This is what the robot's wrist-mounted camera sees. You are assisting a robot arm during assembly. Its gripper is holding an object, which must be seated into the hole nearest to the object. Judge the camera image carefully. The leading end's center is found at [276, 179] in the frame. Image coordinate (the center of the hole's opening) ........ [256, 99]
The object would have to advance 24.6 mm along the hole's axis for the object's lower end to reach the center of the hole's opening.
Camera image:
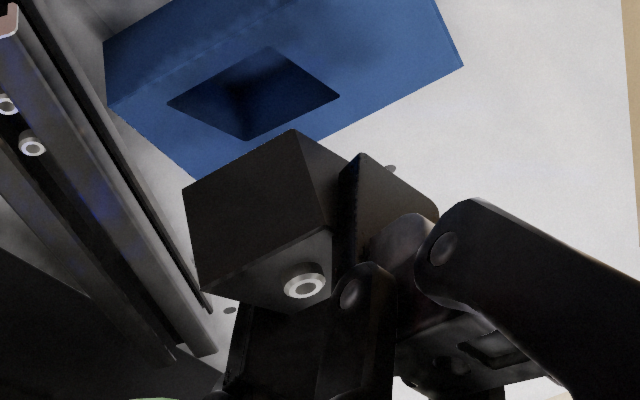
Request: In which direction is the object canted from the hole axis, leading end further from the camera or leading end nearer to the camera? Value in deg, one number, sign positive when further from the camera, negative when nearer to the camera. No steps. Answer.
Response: 1

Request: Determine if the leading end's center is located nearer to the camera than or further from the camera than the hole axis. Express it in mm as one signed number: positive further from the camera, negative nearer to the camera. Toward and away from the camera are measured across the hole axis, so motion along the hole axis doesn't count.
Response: -1
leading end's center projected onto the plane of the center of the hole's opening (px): [255, 97]
